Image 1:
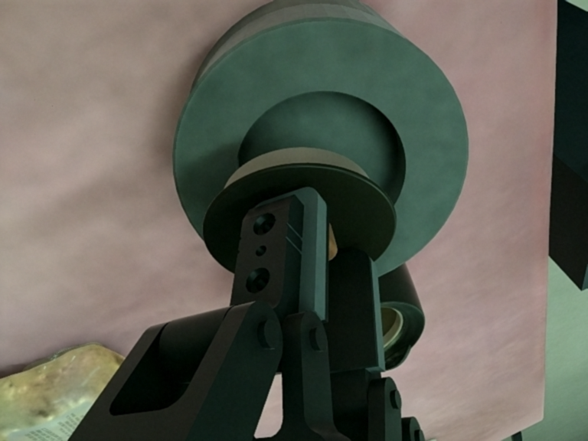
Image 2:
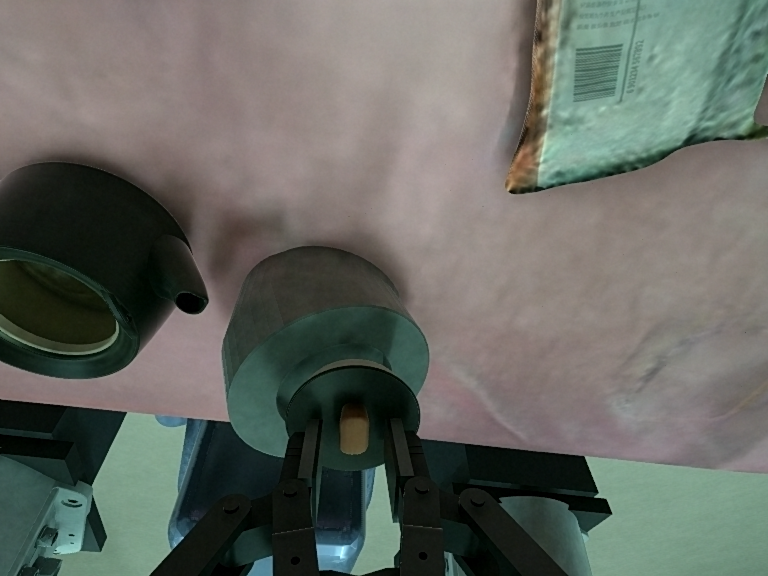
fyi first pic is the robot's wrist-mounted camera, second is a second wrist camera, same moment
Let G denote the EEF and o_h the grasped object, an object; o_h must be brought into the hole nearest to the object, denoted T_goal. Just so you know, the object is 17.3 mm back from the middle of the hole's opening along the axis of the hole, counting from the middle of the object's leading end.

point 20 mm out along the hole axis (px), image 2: (348, 419)
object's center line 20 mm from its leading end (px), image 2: (354, 432)
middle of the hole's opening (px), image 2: (336, 389)
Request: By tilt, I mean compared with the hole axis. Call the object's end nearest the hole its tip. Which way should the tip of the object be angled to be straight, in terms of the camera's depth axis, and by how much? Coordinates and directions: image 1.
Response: Away from the camera, 19°
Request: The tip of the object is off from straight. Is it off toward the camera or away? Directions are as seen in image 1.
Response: toward
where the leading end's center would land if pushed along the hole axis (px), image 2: (342, 376)
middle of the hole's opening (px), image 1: (320, 175)
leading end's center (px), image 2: (353, 402)
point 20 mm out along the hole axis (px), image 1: (325, 202)
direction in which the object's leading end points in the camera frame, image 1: [-0.05, -0.77, 0.64]
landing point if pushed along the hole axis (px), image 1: (296, 180)
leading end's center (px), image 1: (297, 203)
